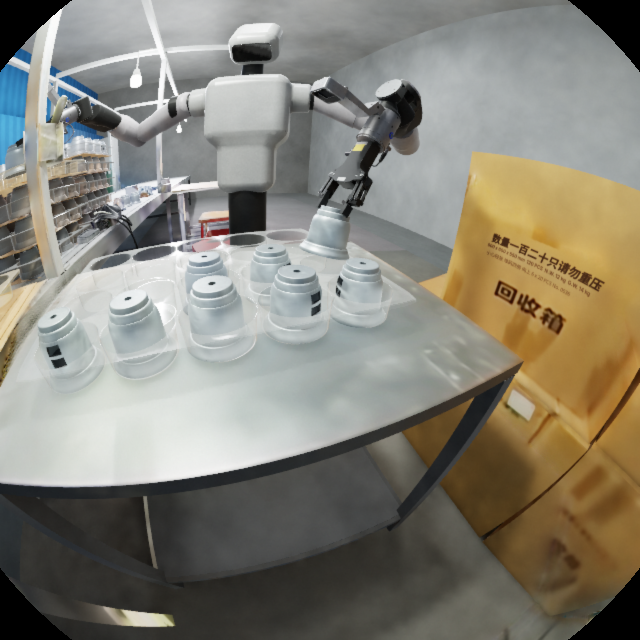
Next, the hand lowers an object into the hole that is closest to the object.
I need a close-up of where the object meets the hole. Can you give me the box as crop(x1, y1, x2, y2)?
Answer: crop(260, 190, 390, 320)
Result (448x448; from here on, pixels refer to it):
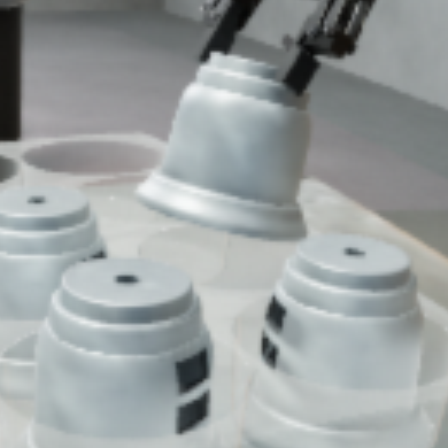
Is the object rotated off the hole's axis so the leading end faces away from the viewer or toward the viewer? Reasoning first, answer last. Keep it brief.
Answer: If it were straight, the object would be seen about 72° from end-on
It's seen about 81° from end-on
Its rear end leans 81 - 72 = 9° away from the viewer, so its leading end points toward the viewer
Answer: Toward
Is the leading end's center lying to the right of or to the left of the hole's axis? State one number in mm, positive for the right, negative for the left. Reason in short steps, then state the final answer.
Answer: Leading end at (221, 216), hole at (234, 253)
Gap along the axis ≈ 19.2 mm
Pushed straight in, it lands at (218, 251)
Its miss has a component of 16.0 px to the left
Scale that way ≈ 1.91 px/mm
Offset = 16.0 / 1.91 = 8.4 mm
Answer: -8.4
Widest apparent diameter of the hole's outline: 193 px
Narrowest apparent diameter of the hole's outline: 66 px
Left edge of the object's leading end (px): (134, 196)
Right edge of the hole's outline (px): (330, 261)
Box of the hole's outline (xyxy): [138, 222, 330, 289]
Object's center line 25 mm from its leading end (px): (232, 170)
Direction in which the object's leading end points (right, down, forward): [-0.23, 0.90, 0.38]
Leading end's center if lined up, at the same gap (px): (237, 218)
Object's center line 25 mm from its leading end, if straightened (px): (224, 170)
